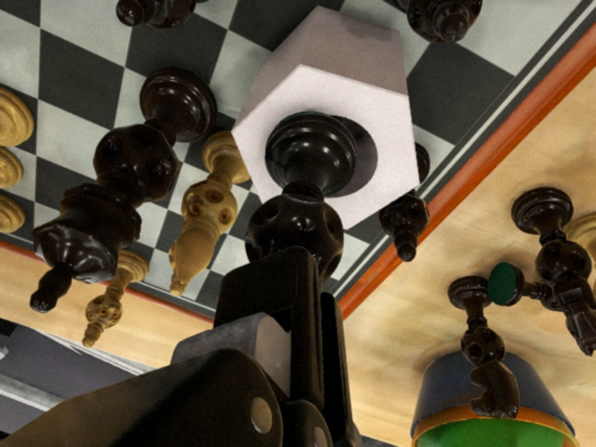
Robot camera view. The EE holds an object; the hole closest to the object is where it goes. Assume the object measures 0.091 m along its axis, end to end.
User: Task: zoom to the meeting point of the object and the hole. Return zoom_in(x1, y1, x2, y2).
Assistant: zoom_in(160, 20, 410, 270)
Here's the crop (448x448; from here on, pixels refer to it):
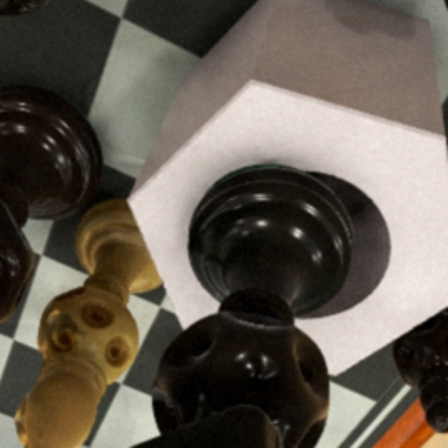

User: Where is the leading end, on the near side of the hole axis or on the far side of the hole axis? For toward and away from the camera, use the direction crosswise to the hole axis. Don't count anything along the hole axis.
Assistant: near side

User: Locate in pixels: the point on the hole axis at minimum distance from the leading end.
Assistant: [298, 254]

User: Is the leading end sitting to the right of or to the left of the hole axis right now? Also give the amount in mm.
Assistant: 6.0 mm left

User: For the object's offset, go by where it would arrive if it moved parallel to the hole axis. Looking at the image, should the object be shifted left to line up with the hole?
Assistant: No

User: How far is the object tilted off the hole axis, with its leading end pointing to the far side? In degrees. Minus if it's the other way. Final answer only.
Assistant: 0

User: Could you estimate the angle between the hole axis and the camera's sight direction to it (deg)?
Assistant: 34

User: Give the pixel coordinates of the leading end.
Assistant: [270, 235]

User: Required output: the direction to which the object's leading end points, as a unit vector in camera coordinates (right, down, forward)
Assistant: [0.12, -0.67, 0.74]

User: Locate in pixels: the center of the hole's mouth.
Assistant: [299, 250]

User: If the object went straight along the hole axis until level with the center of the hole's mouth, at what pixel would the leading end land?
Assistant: [271, 231]
